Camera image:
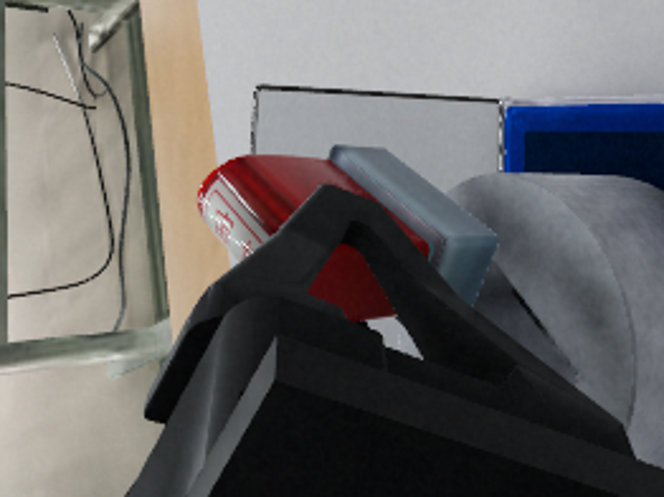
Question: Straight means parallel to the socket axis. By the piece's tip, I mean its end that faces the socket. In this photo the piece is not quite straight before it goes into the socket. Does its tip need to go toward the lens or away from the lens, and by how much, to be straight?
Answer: Toward the lens, 3°
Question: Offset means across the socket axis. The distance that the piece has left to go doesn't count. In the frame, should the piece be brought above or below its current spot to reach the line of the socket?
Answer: Below
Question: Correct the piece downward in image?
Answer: Yes
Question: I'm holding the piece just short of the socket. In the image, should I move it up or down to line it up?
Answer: down
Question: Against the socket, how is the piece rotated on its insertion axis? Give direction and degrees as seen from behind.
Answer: Anticlockwise 14°
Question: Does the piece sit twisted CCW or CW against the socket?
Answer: It sits twisted 14° CCW.
